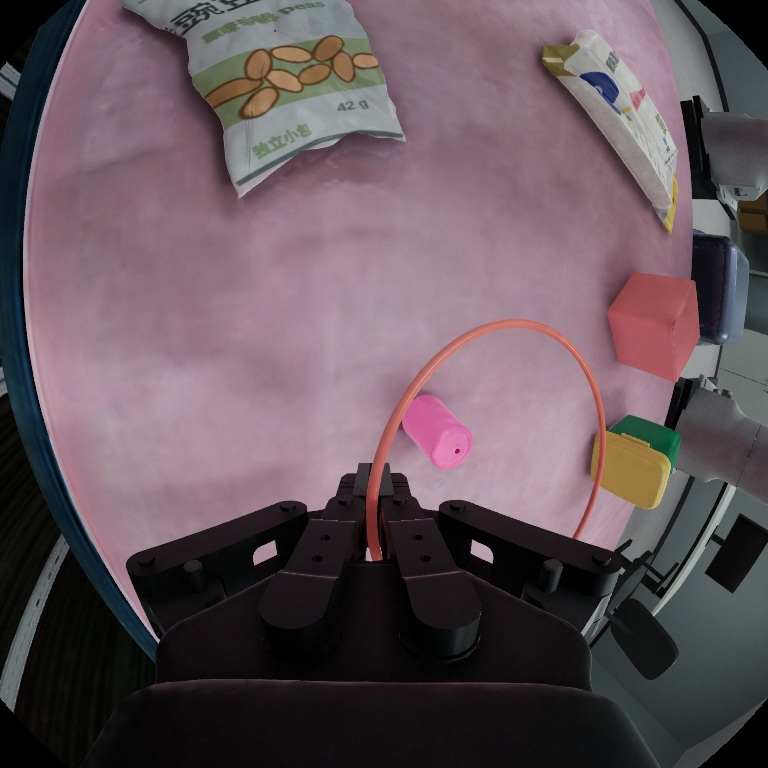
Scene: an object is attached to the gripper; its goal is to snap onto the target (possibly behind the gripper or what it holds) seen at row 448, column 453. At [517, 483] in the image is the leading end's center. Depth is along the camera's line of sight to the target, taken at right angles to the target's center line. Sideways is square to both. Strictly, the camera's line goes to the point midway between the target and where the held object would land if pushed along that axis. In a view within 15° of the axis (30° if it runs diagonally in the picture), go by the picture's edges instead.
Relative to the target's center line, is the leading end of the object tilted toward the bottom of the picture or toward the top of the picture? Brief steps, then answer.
Leading end at [517, 483]
10 mm back along its center line: [533, 489]
If it were straight, that would be at [531, 495]
The difference has a component of 5.4 px toward the top of the picture
At about 2.34 px/mm, that's 5.4 / 2.34 = 2.3 mm
Its rear end leans asin(2.3 / 10) = 13° that way, so its leading end points toward the bottom of the picture
=> down

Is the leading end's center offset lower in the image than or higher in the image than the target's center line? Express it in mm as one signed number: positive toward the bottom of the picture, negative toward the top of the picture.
-7.4

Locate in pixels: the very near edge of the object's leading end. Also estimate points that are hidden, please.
[401, 391]

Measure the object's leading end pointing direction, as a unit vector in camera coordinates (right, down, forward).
[-0.39, -0.04, 0.92]

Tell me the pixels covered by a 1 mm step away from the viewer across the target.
1.3

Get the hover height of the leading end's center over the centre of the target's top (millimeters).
49.0

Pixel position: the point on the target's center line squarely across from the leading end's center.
[507, 496]

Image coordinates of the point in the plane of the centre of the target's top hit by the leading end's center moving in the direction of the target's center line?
[461, 438]
